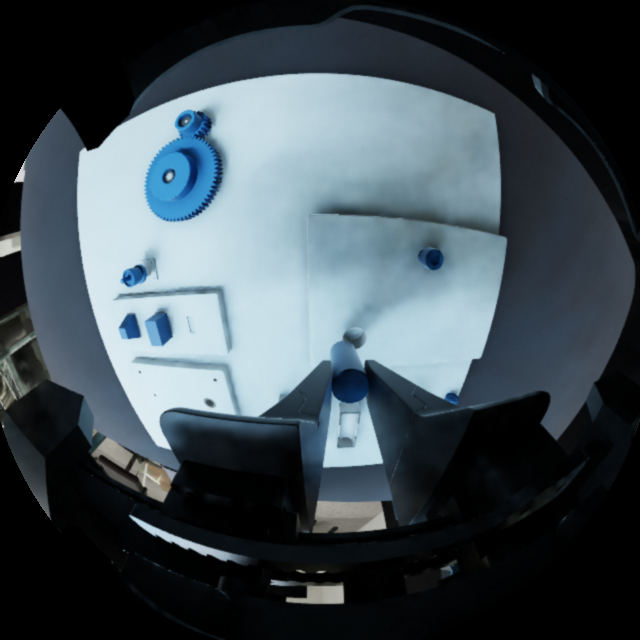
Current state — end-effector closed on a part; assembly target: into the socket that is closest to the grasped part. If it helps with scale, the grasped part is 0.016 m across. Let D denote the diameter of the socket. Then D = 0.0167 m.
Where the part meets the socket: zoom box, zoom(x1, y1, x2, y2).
zoom(240, 290, 410, 460)
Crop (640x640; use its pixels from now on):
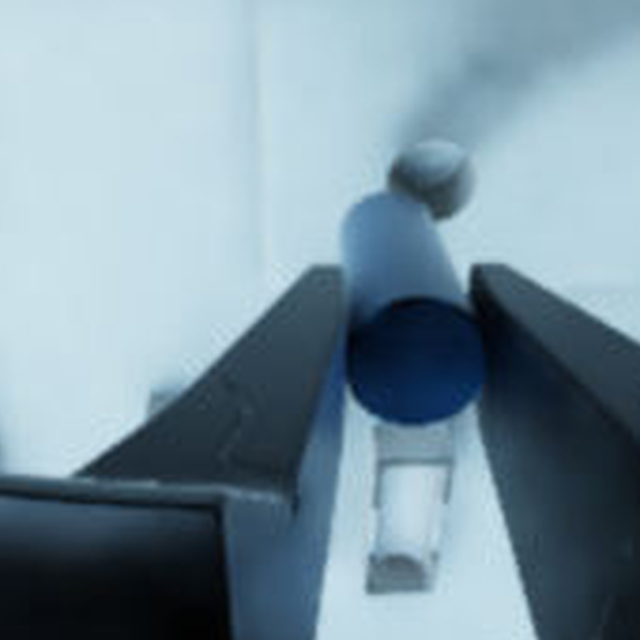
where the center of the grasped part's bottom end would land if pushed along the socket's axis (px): [377, 182]
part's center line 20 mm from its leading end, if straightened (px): [401, 311]
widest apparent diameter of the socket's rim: 91 px
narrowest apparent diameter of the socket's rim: 79 px
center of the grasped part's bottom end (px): [387, 238]
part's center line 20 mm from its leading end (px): [397, 278]

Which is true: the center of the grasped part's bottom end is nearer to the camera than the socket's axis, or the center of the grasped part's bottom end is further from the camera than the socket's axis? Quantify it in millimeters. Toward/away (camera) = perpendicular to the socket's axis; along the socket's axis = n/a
2.9 mm nearer
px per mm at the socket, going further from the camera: 4.7
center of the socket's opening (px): [431, 183]
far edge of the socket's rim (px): [440, 221]

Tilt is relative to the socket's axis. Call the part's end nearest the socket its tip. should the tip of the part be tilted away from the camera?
no

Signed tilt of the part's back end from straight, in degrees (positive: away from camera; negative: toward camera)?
-15°
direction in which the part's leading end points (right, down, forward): [0.03, -0.15, 0.99]
